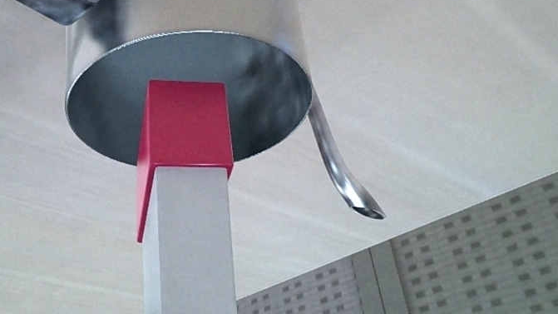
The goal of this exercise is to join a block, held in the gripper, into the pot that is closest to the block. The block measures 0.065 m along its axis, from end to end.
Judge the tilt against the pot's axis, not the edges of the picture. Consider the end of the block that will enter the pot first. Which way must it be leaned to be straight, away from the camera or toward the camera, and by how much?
Toward the camera, 2°

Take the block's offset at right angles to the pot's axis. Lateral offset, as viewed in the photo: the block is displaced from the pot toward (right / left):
Left

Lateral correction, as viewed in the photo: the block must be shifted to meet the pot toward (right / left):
Right
